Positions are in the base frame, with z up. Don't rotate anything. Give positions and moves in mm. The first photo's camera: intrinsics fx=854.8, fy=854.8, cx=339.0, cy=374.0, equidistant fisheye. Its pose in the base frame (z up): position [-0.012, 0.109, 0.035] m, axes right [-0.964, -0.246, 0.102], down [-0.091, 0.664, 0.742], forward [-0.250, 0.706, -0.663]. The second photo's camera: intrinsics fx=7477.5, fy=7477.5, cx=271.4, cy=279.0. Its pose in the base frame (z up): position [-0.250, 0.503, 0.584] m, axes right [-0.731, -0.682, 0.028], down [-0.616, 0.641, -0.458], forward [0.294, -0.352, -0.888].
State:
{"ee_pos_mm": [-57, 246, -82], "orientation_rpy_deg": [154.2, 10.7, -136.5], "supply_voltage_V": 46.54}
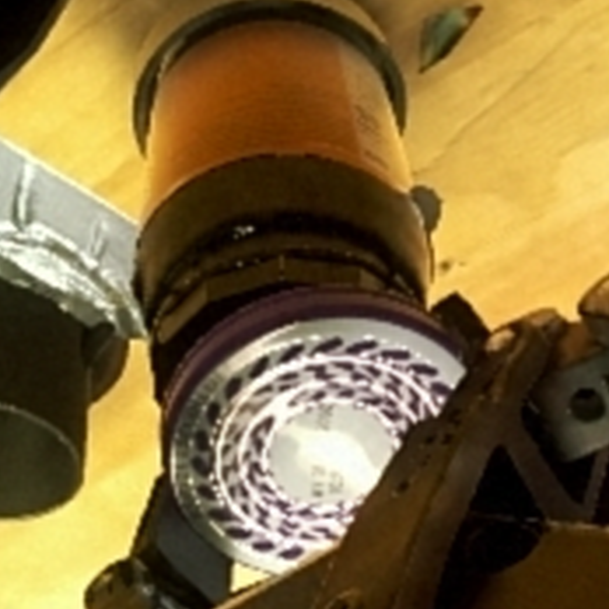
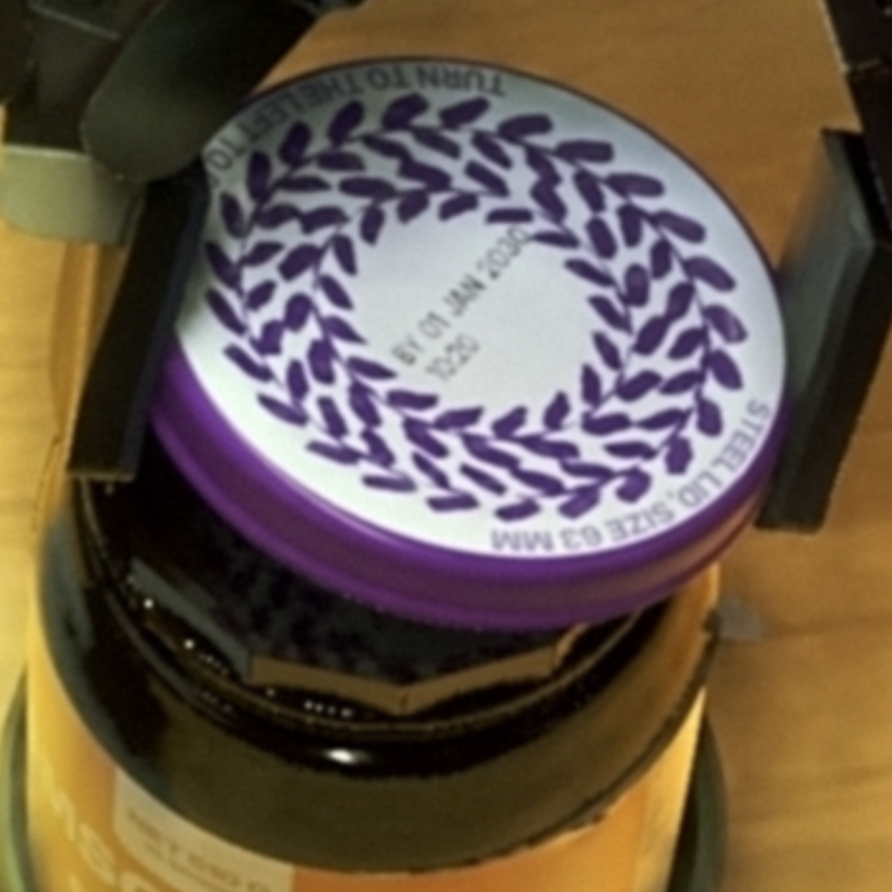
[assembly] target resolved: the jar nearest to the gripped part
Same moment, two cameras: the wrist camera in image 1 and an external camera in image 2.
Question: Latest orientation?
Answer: [154.2, 10.7, -136.5]
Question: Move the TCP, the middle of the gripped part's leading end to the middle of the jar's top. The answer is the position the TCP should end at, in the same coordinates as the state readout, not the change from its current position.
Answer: [-52, 249, -97]
